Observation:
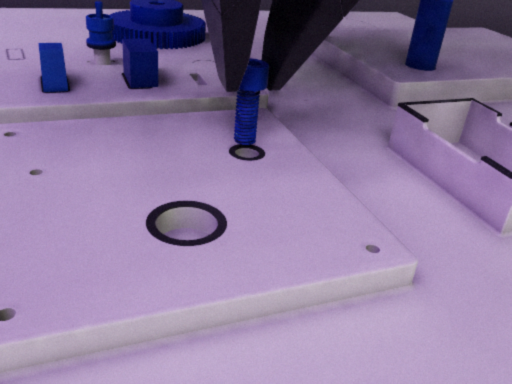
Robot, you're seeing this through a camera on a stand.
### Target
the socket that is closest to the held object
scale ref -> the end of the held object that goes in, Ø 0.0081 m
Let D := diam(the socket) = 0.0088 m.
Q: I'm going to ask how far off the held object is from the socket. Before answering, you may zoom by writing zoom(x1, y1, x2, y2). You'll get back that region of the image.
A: zoom(180, 50, 310, 180)
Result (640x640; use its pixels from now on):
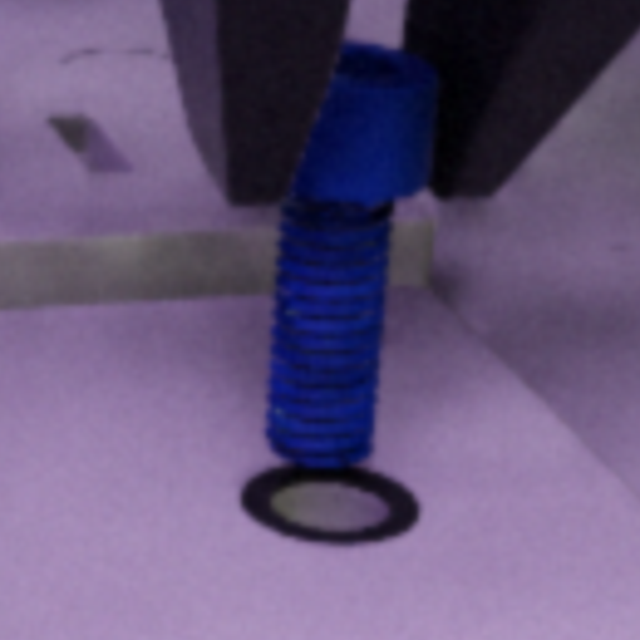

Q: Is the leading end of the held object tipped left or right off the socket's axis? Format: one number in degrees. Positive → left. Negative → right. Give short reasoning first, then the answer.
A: Leading end at [318, 445]
20 mm back along its center line: [338, 181]
If it were straight, that would be at [340, 185]
The difference has a component of 2.2 px left
At about 14.31 px/mm, that's 2.2 / 14.31 = 0.2 mm
Its tail end leans asin(0.2 / 20) = 1° that way, so its leading end points right
=> -1

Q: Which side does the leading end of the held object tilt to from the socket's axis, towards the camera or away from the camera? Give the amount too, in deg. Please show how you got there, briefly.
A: If it were straight, the held object would be seen about 65° from end-on
It's seen about 67° from end-on
Its tail end leans 67 - 65 = 2° away from the camera, so its leading end points towards the camera
=> towards, 2°

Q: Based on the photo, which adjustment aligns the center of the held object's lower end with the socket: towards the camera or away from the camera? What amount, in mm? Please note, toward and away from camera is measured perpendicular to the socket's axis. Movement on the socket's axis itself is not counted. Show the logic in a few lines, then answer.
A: Leading end at [318, 445], socket at [330, 502]
Gap along the axis ≈ 1.6 mm
Pushed straight in, it lands at [316, 464]
Its miss has a component of 36.2 px away from the camera
Scale that way ≈ 5.98 px/mm
Offset = 36.2 / 5.98 = 6.1 mm
=> towards, 6.1 mm

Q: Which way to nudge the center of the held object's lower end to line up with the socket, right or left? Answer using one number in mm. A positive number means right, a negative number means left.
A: 1.2

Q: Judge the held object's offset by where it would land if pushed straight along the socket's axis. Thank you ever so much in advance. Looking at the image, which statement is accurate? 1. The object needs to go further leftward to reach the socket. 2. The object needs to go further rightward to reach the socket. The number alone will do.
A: 2

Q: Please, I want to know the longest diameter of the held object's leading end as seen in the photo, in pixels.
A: 109 px

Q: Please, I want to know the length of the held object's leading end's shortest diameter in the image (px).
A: 42 px

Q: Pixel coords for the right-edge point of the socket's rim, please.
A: [391, 507]

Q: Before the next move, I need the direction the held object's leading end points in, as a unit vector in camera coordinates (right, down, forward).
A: [-0.08, 0.88, 0.47]
